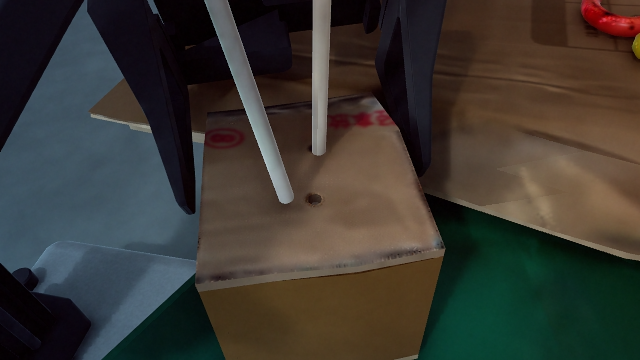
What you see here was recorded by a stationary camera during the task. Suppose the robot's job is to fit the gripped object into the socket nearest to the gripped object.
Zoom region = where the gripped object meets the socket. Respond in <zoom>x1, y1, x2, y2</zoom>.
<zoom>220, 130, 330, 240</zoom>
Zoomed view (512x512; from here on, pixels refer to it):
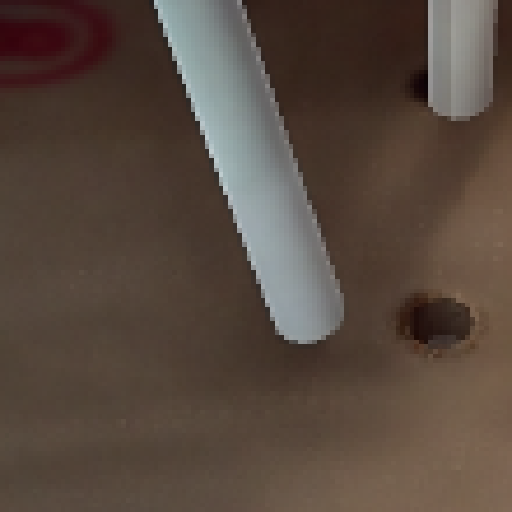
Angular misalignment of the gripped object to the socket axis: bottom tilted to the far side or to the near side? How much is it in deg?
near side, 3.2°
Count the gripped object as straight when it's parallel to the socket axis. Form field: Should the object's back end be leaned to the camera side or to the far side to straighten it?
The back end should be leaned 3.2° to the camera side.
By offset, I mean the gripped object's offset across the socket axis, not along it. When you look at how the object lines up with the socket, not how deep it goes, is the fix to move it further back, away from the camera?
Yes
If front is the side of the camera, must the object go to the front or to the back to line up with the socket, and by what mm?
To the back, 1.2 mm.
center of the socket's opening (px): [440, 323]
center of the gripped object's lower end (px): [312, 323]
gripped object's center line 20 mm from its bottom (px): [233, 100]
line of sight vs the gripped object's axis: 45.2°
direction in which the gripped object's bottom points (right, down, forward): [0.19, 0.70, 0.69]
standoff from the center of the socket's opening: 3.1 mm
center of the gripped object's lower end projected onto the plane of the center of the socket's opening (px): [317, 353]
